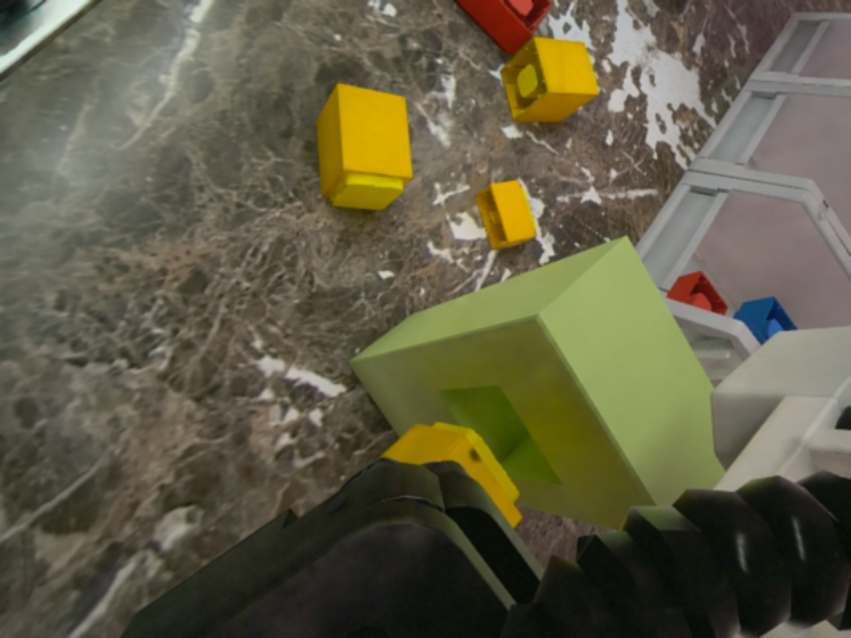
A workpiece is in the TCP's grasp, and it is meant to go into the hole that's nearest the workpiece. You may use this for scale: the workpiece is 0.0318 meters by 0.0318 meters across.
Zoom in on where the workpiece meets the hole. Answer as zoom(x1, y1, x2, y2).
zoom(390, 290, 630, 530)
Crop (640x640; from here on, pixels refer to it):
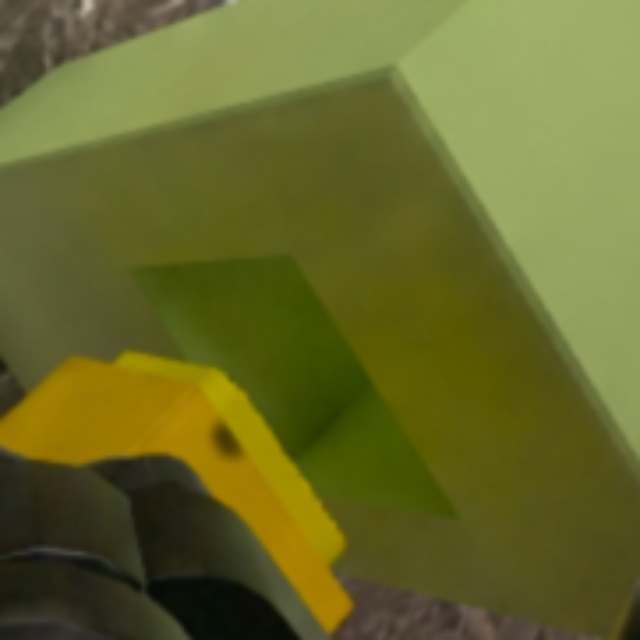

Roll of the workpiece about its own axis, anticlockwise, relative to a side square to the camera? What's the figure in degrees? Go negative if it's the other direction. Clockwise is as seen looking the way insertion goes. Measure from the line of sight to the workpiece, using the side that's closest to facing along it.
-27.7

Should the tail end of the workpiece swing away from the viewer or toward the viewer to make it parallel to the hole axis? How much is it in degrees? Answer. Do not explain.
4.8 degrees toward

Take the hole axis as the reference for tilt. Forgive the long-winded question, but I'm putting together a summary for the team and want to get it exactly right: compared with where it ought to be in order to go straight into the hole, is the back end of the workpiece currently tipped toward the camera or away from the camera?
Away

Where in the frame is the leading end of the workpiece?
[230, 444]

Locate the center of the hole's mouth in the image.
[280, 384]

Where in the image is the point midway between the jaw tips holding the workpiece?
[39, 606]

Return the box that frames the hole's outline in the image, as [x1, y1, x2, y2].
[126, 254, 461, 520]

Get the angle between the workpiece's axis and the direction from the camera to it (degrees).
72.3

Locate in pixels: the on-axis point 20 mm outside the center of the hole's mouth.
[169, 495]

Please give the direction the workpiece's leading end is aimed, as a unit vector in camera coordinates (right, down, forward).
[0.71, -0.58, 0.40]

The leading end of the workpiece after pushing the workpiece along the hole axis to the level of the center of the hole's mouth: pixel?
[283, 391]
